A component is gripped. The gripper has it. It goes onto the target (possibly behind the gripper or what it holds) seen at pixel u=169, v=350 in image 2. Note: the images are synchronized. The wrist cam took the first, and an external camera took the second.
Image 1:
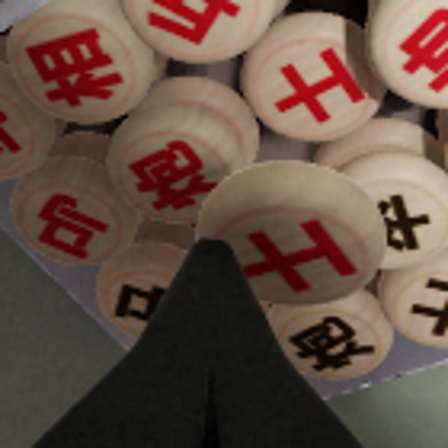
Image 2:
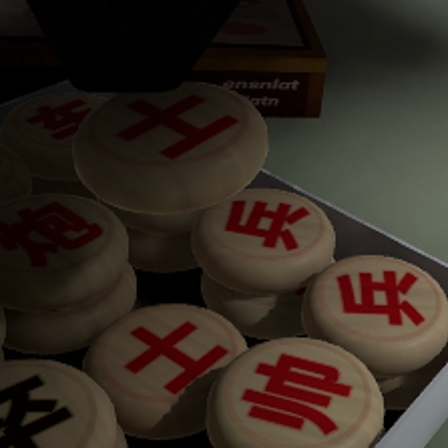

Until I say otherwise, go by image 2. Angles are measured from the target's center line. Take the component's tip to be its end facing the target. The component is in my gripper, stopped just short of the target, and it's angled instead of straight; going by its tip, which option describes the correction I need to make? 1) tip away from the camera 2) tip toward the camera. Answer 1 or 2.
2
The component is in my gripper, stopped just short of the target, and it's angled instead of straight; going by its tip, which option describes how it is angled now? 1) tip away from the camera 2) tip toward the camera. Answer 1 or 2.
1
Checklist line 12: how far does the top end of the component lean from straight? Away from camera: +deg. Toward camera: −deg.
-2°
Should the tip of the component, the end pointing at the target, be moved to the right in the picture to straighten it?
No
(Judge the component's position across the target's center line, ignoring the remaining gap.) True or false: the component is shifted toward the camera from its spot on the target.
False
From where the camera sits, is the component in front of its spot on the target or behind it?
behind
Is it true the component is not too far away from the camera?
No
